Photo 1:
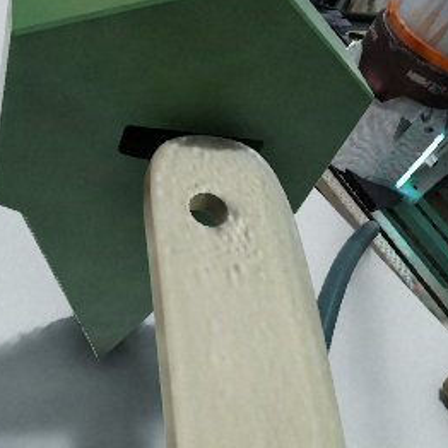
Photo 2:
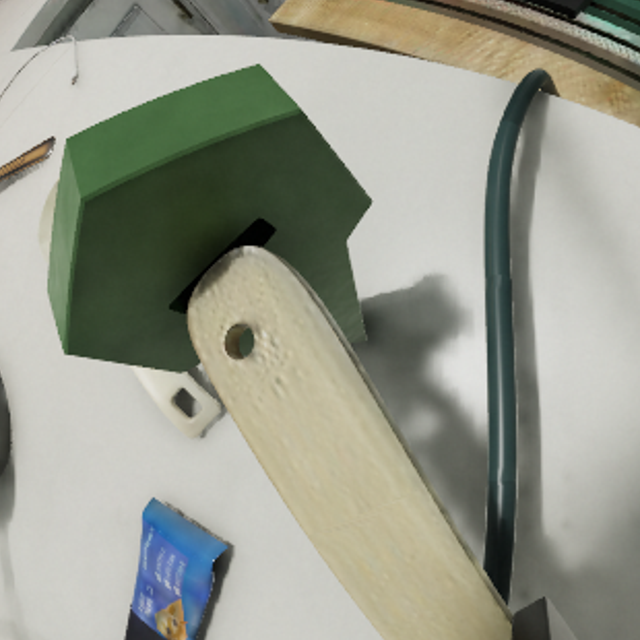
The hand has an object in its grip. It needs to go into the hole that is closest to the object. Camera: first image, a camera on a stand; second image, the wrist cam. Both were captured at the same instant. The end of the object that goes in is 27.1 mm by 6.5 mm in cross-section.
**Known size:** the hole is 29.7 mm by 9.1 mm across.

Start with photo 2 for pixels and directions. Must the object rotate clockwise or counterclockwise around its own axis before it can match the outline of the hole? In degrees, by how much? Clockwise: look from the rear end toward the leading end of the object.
clockwise, 0.7°
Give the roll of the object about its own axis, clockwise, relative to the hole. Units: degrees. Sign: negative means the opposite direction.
-0.7
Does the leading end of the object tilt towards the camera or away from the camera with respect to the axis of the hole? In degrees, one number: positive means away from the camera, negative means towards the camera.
-6.2
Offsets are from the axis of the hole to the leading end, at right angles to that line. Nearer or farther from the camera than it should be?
nearer
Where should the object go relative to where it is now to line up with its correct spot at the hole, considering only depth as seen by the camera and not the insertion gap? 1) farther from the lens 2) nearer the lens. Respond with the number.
1
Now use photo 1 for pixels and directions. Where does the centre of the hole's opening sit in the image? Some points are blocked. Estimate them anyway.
(193, 148)
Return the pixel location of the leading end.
(208, 143)
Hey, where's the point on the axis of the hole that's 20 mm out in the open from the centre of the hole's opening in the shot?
(213, 226)
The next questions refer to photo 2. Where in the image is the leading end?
(220, 265)
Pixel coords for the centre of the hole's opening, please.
(222, 269)
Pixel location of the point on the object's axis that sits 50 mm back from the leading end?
(344, 468)
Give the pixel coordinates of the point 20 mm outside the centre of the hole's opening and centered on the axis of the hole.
(261, 337)
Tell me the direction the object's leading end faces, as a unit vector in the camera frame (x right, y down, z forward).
[-0.57, -0.82, 0.10]
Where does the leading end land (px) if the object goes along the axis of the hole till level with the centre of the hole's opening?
(216, 259)
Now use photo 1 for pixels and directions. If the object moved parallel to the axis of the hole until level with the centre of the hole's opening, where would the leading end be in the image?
(206, 136)
